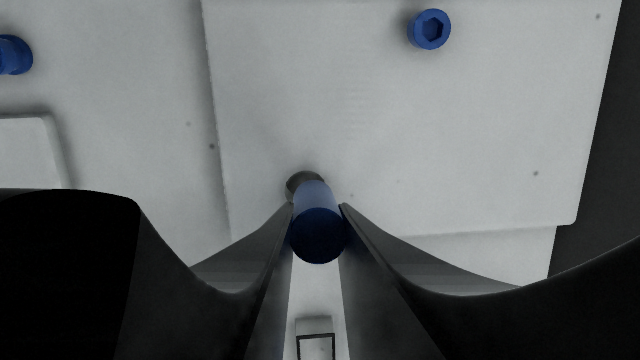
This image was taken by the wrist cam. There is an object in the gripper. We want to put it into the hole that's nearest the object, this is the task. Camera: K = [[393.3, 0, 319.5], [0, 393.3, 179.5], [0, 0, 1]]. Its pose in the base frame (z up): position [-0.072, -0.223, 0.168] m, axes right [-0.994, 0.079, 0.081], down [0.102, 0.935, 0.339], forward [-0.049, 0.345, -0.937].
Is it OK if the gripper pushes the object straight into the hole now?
Not yet. Swing the object's rear end 11.3° away from the camera, pivoting on its leading end. Shift the object 0.0026 m left and 0.0023 m towards the camera. Then push it straight in.
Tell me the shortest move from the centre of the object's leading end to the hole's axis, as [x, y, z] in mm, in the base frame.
[2.7, -2.2, 0.0]
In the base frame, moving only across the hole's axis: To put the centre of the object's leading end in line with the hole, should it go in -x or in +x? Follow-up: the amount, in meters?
+x, 0.0027 m
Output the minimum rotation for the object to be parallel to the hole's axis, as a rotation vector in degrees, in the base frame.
[-11, -1, 0]
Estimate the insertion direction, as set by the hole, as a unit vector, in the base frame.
[0.00, 0.00, -1.00]
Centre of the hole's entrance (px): [305, 190]
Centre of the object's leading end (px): [313, 199]
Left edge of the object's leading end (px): [293, 202]
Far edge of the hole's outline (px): [308, 209]
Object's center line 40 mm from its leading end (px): [317, 226]
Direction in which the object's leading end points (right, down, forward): [-0.04, -0.15, 0.99]
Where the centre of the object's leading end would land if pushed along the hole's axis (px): [312, 195]
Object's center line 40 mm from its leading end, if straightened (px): [322, 251]
